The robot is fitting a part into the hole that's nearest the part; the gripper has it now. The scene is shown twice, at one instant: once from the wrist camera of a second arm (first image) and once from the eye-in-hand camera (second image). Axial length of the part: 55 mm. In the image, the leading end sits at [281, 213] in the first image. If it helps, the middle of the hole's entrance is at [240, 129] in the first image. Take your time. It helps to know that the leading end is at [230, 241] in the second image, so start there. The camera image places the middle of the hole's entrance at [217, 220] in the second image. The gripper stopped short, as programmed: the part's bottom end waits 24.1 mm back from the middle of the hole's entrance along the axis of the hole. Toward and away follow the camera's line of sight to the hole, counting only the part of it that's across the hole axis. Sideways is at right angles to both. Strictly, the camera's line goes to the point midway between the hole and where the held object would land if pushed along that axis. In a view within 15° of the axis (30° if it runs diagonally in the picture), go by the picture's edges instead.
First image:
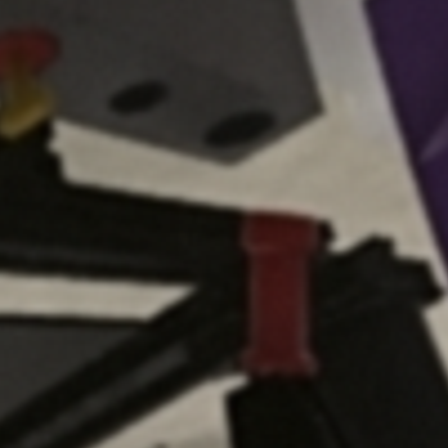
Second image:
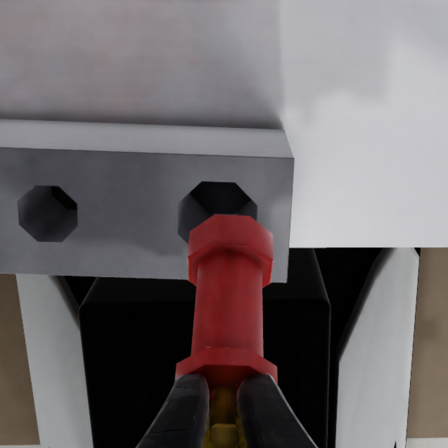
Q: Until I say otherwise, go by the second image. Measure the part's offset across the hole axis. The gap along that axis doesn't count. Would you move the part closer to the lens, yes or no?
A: No

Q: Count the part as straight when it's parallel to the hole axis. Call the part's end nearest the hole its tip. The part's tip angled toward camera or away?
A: toward

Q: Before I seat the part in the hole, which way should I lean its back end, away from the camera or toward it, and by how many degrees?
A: Toward the camera, by 26 degrees.

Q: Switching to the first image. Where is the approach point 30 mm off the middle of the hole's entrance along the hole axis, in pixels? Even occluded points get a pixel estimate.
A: [272, 237]

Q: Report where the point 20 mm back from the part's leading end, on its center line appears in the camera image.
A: [278, 291]

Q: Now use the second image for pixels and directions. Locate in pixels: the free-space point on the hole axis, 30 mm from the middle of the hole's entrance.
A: [211, 260]

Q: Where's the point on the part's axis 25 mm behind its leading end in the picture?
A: [228, 328]

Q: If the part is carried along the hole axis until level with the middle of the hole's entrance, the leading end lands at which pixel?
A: [232, 211]

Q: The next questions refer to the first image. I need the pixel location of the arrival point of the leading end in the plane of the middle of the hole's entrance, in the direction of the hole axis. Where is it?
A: [255, 128]

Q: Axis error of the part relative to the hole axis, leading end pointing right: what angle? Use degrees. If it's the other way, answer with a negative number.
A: 22
